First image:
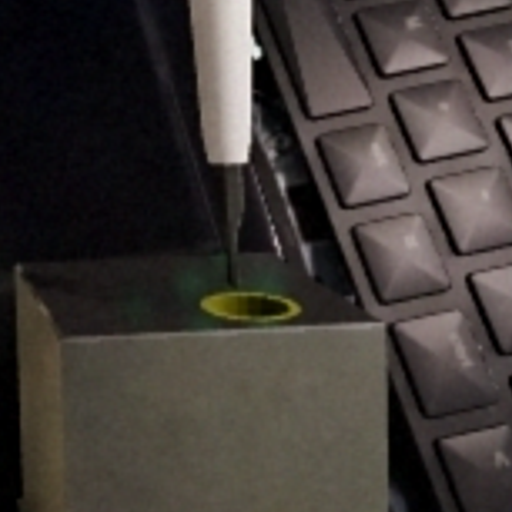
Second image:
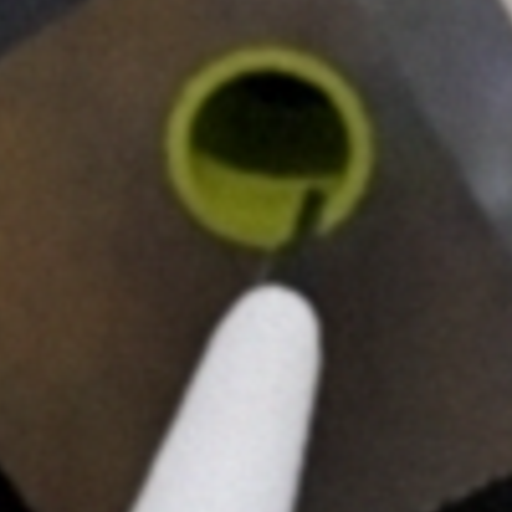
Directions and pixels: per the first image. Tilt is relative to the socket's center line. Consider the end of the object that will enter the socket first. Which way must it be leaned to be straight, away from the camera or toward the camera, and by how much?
Away from the camera, 4°
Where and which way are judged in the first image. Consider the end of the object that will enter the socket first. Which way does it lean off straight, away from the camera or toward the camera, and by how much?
Toward the camera, 4°
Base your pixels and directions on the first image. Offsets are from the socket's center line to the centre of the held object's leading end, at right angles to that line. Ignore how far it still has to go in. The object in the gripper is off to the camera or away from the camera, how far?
To the camera, 3.2 mm.
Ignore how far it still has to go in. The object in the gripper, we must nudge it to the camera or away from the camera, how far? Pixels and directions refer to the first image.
Away from the camera, 3.2 mm.
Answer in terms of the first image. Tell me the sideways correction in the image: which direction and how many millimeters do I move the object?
Right, 2.2 mm
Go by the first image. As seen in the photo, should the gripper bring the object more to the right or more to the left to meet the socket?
It should bring it more to the right.
